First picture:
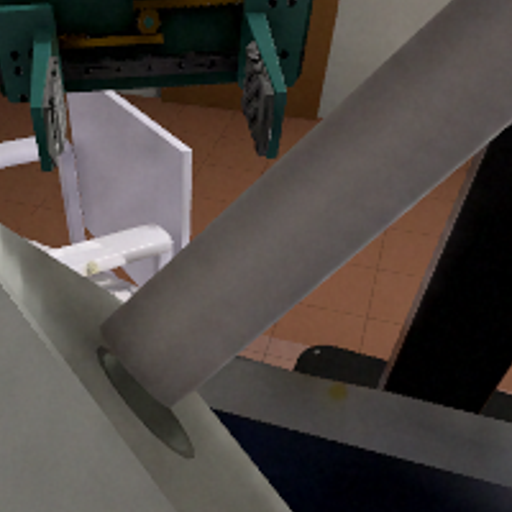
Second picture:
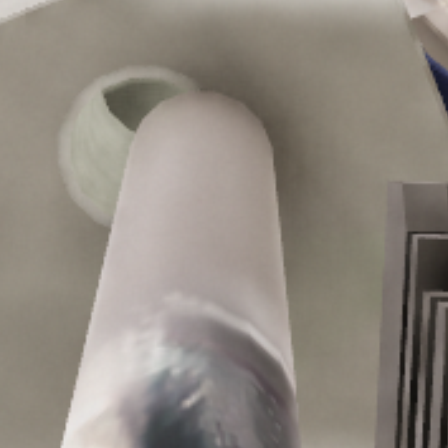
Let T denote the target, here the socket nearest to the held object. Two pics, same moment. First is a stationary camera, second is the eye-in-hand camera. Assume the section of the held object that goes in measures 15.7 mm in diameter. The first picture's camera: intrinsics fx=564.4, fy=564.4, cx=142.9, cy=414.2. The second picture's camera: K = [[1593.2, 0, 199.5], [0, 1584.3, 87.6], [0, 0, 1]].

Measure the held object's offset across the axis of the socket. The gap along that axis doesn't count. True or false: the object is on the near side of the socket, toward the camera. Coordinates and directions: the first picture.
False
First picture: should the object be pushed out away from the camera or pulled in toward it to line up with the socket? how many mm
pulled in toward the camera, 4 mm
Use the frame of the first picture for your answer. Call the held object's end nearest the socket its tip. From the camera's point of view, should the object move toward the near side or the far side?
Toward the near side.
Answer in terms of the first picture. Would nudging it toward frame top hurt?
Yes
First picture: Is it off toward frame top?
Yes
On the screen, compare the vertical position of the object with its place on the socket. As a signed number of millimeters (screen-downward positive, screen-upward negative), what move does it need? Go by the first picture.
+5 mm
